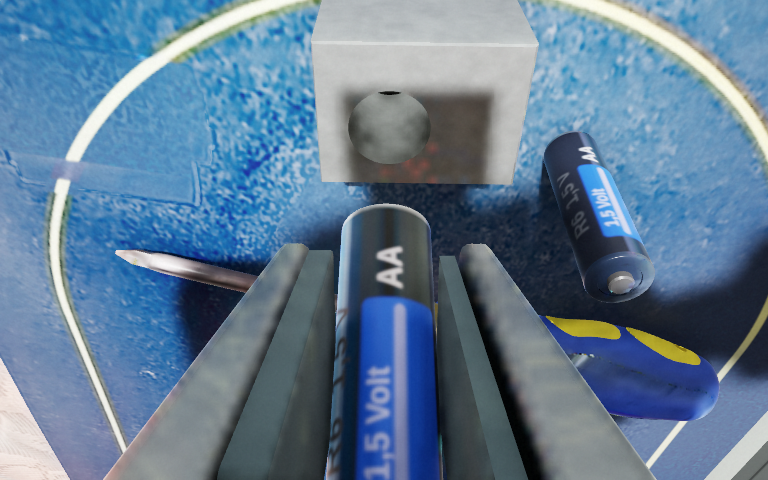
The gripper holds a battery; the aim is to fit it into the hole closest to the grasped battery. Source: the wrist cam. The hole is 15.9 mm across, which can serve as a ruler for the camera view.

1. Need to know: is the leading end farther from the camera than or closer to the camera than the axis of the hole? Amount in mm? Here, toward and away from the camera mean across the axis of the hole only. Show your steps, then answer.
Leading end at (386, 228), hole at (389, 129)
Gap along the axis ≈ 27.2 mm
Pushed straight in, it lands at (387, 140)
Its miss has a component of 11.1 px farther from the camera
Scale that way ≈ 4.52 px/mm
Offset = 11.1 / 4.52 = 2.5 mm
Final answer: 2.5 mm farther

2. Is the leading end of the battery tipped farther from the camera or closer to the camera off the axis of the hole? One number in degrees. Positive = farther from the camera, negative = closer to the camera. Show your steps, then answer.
If it were straight, the battery would be seen about 40° from end-on
It's seen about 53° from end-on
Its tail end leans 53 - 40 = 13° farther from the camera, so its leading end points closer to the camera
Final answer: -13
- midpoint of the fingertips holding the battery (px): (384, 323)
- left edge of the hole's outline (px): (348, 128)
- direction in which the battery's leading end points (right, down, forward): [0.01, -0.81, 0.59]
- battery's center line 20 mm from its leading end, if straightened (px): (385, 324)
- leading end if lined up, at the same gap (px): (388, 216)
